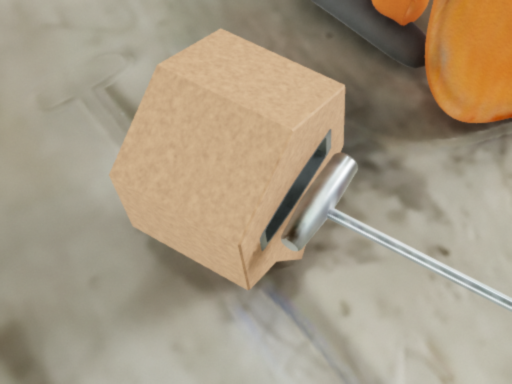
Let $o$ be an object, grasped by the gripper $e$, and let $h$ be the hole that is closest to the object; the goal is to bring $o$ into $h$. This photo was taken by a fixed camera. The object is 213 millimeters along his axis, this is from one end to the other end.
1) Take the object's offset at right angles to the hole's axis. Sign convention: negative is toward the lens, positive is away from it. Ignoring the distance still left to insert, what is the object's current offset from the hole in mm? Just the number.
-5.1
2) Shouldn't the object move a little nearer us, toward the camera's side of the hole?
No
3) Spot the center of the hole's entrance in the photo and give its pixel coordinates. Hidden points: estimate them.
(297, 190)
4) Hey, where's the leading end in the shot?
(304, 194)
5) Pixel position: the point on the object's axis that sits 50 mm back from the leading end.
(436, 260)
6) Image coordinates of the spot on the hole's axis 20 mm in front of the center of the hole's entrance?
(346, 215)
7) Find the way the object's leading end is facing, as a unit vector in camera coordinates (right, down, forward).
[-0.85, -0.44, 0.31]
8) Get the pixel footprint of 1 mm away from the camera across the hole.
0.7
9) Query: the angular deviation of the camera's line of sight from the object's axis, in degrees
75 degrees
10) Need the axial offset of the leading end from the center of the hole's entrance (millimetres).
4.5 mm
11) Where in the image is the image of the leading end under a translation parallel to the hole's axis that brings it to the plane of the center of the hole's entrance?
(293, 188)
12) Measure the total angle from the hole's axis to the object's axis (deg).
1 degree
